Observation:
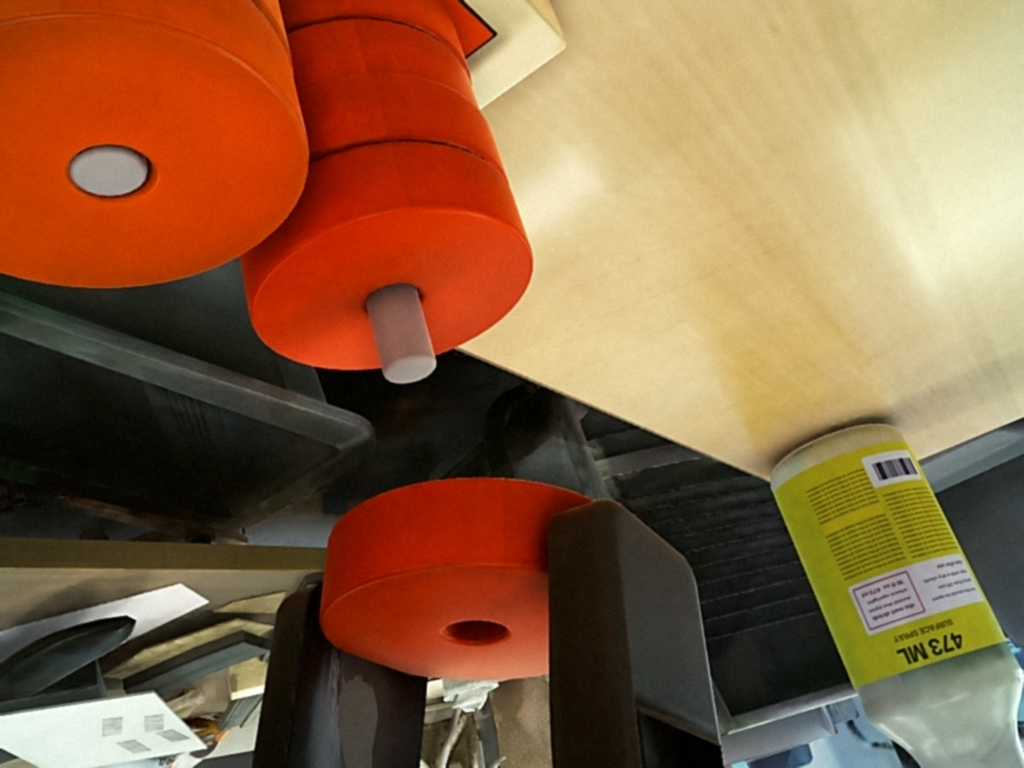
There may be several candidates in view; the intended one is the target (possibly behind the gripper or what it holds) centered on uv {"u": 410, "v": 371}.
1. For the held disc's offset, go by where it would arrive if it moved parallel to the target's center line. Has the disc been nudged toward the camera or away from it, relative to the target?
Away from it
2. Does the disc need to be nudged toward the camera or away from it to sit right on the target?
Toward it
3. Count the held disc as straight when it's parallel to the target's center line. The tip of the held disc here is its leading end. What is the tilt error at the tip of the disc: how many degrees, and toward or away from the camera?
10.8° away from the camera
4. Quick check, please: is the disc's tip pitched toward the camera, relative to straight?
No
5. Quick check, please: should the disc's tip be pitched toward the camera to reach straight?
Yes
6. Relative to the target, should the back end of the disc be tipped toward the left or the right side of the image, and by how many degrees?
Toward the right side, 14.2 degrees
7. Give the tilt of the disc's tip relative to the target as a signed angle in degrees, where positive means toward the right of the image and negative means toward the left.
+14.2°
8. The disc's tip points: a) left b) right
b
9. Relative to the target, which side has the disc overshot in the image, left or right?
Right
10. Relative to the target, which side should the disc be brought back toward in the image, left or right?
Left
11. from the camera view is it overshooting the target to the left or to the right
to the right
